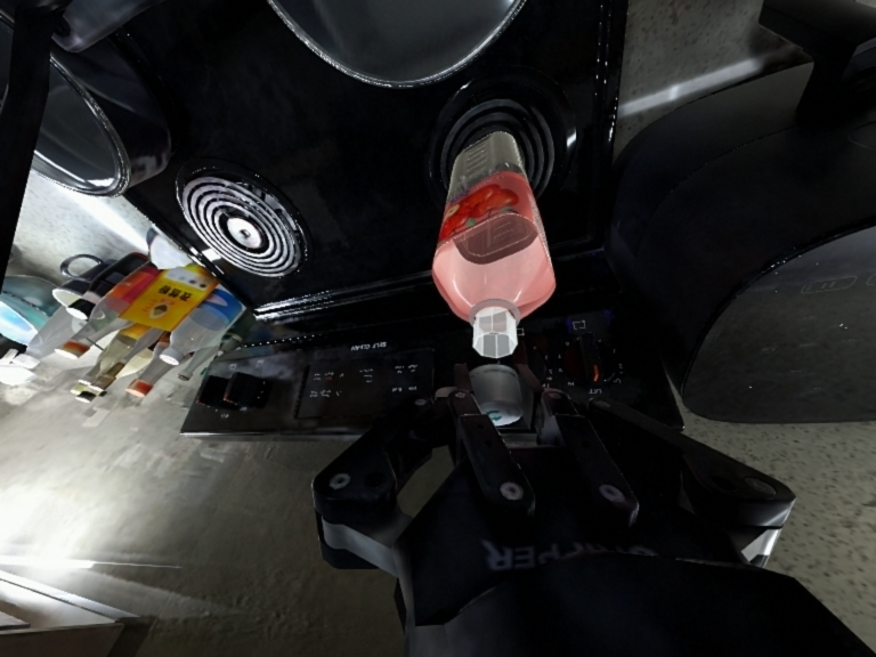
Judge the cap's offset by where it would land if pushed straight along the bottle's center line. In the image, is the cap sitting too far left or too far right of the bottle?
Left

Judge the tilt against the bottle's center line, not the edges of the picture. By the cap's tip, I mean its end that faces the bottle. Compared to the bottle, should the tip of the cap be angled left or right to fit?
Right.

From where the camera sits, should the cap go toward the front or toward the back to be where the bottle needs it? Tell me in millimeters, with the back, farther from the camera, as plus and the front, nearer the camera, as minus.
-15 mm

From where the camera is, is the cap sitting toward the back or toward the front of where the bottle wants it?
back
